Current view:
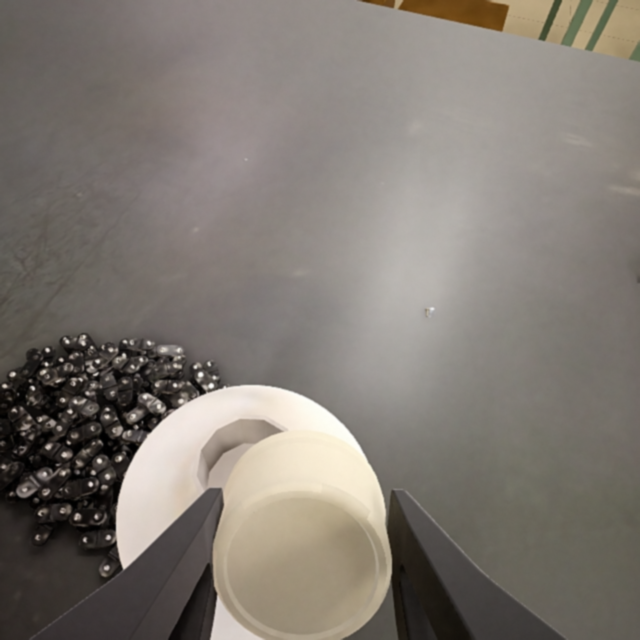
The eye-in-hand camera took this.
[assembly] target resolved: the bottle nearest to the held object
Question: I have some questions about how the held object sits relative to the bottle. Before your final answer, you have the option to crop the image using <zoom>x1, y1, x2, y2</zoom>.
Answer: <zoom>140, 290, 490, 640</zoom>
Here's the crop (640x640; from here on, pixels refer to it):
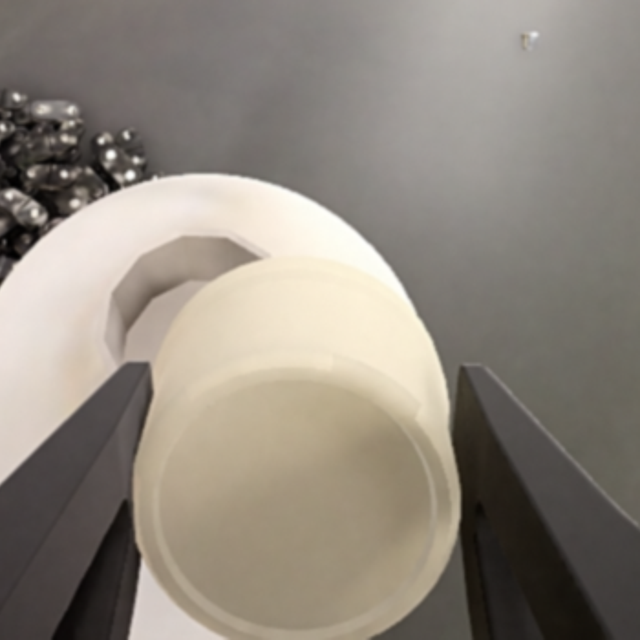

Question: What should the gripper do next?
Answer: Swing the held object's upper end 6° to the right and 43° away from the viewer, pivoting on its lower end. Move the held object 15 mm to the left and 17 mm away from the viewer. Then push it straight on.
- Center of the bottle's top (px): (196, 317)
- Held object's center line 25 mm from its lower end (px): (294, 511)
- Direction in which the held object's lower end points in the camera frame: [-0.01, -0.13, 0.99]
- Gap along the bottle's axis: 16 mm
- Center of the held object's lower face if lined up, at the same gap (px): (190, 281)
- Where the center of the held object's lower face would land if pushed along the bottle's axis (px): (295, 418)
